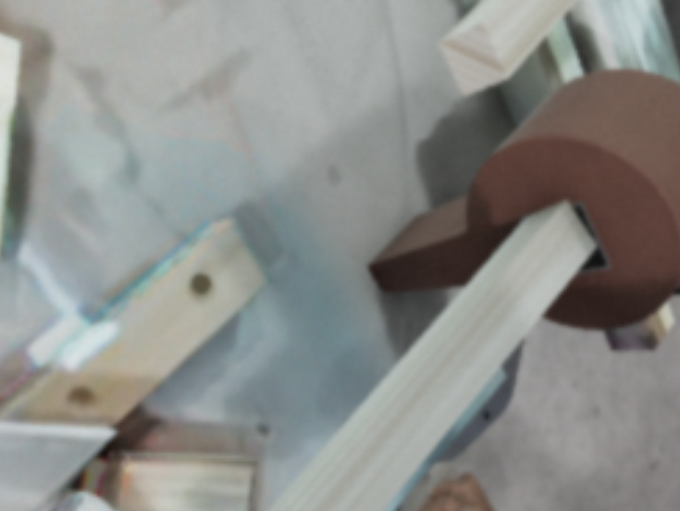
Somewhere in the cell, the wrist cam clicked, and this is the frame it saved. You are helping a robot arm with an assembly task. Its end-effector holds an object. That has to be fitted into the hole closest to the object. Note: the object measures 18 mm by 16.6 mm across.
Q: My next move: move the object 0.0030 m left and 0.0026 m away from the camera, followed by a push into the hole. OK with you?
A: Not yet. That move goes the wrong way. Roll the object 10° clockwise, as seen from its rear end. Shift the object 0.0030 m right and 0.0026 m away from the camera. Then push it straight in.
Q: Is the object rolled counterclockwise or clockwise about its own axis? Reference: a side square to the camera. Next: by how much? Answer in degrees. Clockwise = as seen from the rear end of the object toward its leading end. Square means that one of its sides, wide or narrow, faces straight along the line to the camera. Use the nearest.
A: Clockwise, 23°
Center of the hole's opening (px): (564, 242)
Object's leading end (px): (560, 231)
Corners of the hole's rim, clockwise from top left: (523, 219), (580, 205), (607, 265), (550, 275)
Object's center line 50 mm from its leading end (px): (474, 334)
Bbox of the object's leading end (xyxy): [525, 198, 598, 262]
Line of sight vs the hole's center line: 45°
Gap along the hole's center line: 0.0002 m
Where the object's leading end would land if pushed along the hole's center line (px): (561, 231)
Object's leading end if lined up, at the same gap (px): (564, 242)
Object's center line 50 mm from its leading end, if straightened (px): (473, 334)
